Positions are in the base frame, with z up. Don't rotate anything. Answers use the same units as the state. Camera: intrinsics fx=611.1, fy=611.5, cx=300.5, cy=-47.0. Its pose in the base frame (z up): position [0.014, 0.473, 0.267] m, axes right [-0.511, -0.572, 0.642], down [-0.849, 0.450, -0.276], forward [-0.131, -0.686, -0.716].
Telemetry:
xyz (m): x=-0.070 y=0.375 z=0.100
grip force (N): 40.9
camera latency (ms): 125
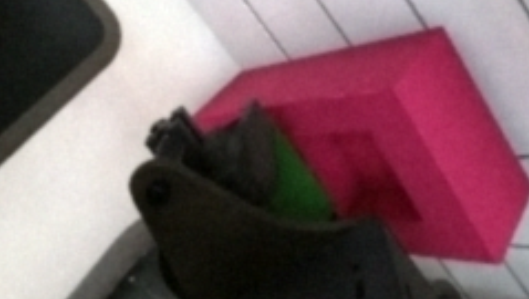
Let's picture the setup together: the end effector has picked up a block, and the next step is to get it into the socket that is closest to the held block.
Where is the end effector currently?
x=-0.070 y=0.375 z=0.100
